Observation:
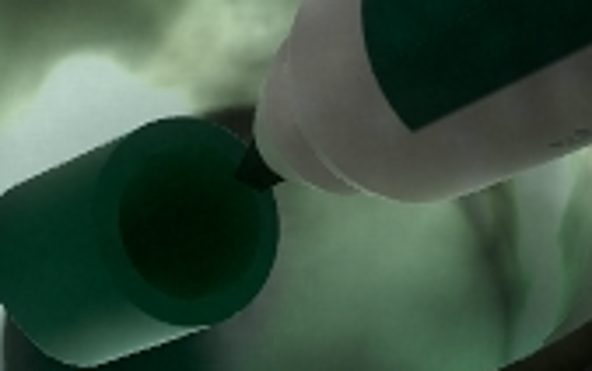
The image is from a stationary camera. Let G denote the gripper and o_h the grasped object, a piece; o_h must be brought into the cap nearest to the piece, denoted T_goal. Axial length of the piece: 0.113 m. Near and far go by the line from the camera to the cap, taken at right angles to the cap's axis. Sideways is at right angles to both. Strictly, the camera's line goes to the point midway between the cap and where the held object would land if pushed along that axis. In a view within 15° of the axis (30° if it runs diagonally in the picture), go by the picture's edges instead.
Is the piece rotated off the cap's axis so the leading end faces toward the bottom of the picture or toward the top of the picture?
down

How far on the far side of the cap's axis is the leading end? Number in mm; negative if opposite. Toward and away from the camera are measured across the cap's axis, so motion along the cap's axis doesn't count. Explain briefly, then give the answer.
Leading end at (255, 162), cap at (190, 221)
Gap along the axis ≈ 8.7 mm
Pushed straight in, it lands at (199, 184)
Its miss has a component of 21.1 px to the far side
Scale that way ≈ 11.27 px/mm
Offset = 21.1 / 11.27 = 1.9 mm
Final answer: +1.9

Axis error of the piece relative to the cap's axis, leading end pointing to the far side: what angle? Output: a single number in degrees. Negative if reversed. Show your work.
Leading end at (255, 162)
30 mm back along its center line: (481, 38)
If it were straight, that would be at (514, 60)
The difference has a component of 24.4 px to the near side
At about 14.14 px/mm, that's 24.4 / 14.14 = 1.7 mm
Its rear end leans asin(1.7 / 30) = 3° that way, so its leading end points to the far side
Final answer: +3
